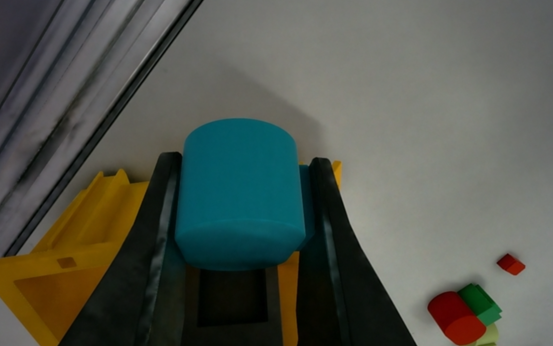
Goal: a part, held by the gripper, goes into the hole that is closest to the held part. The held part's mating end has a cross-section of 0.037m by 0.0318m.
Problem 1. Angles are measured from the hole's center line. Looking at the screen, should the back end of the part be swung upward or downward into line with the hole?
upward

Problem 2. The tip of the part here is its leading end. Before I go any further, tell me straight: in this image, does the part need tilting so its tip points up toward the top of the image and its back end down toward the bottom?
No

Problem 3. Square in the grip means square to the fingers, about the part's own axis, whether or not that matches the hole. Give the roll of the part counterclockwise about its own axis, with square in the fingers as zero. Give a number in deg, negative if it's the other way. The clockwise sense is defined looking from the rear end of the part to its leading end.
1

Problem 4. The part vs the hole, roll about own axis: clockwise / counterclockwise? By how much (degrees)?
clockwise, 1°

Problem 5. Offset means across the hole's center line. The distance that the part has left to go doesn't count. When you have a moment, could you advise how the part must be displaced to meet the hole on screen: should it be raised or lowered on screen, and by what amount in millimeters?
Lowered, 13 mm

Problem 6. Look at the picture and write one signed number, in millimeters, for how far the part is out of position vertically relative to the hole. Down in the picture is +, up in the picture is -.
-13 mm

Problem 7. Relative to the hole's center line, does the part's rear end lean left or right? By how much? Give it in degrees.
left, 1°

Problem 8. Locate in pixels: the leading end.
(237, 235)

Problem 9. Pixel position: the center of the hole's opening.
(233, 291)

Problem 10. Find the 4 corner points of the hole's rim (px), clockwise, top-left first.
(199, 263), (264, 261), (268, 321), (196, 327)

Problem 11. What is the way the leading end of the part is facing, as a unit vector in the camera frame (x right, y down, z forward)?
[-0.17, 0.44, 0.88]

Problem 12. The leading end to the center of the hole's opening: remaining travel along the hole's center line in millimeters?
Can't tell exactly when looking along the axis: probably 50 to 72 mm. A side view would settle it.

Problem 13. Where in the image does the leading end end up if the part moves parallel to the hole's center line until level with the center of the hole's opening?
(231, 270)

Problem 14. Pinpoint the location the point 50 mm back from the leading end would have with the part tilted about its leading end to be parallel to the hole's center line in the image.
(245, 181)
